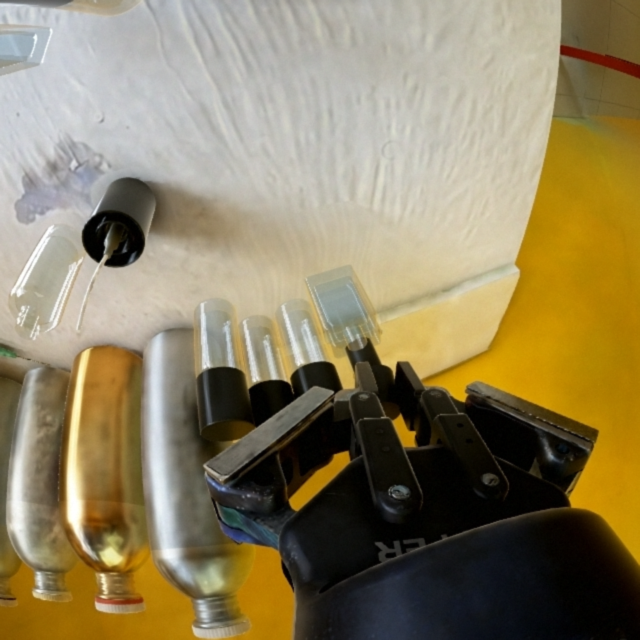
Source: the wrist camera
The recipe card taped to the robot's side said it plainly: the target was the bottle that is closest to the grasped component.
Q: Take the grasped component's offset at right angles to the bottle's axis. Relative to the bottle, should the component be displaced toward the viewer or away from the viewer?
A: Toward the viewer
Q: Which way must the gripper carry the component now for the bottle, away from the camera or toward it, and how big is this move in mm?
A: Toward the camera, 3.4 mm.
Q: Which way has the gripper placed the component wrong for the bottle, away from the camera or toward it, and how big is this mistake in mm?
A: Away from the camera, 3.4 mm.
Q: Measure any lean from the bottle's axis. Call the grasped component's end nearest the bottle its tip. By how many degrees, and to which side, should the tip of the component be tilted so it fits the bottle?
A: 10° to the left
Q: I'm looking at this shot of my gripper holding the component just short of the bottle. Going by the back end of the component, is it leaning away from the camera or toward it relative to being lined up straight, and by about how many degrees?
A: Toward the camera, 19°
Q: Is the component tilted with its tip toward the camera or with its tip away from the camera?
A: It's tilted 19° with its tip away from the camera.
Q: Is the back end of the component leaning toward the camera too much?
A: Yes
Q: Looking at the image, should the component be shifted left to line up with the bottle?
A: Yes
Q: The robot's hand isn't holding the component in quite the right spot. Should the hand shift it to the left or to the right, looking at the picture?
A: It should shift it to the left.
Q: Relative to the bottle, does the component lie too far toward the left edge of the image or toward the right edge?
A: It lies too far toward the right edge.
